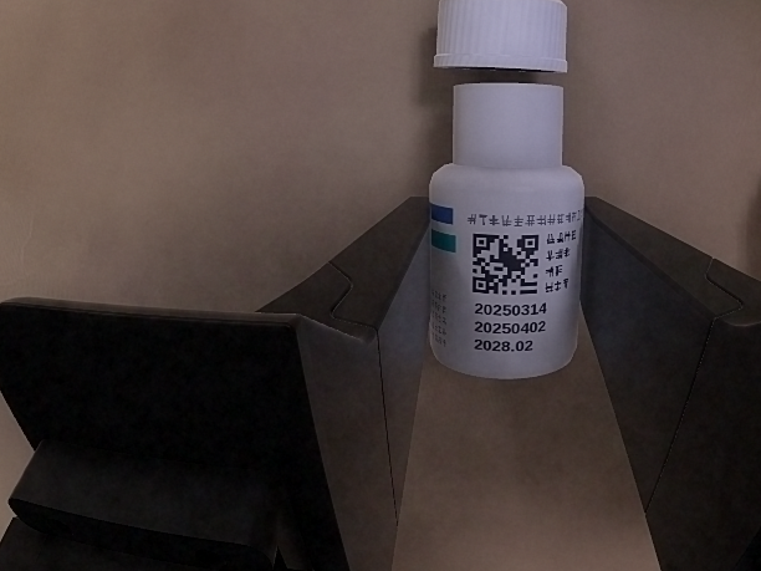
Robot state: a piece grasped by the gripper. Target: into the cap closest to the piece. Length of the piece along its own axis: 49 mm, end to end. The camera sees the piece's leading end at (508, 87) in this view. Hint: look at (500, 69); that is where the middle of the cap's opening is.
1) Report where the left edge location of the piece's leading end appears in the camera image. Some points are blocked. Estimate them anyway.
(453, 86)
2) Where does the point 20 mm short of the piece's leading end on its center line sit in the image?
(506, 201)
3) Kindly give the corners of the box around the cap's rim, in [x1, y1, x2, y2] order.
[443, 66, 556, 72]
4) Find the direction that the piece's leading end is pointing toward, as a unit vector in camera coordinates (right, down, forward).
[0.01, -0.99, -0.10]
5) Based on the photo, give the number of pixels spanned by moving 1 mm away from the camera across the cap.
0.1
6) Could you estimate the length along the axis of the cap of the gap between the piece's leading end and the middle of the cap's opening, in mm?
3.2 mm
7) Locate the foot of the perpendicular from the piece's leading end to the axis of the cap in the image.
(499, 86)
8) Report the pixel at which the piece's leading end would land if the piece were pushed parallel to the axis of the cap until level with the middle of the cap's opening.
(509, 68)
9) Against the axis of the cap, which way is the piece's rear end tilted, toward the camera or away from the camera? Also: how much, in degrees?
Toward, 4°
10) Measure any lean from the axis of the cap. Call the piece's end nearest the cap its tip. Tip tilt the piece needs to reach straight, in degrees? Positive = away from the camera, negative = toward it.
-4°
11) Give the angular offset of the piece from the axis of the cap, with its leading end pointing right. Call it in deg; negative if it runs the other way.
-2
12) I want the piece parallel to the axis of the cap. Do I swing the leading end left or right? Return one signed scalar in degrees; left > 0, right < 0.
-2
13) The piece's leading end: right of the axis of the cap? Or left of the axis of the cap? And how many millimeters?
Right, 1.6 mm
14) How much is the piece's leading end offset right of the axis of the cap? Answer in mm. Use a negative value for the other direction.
1.6
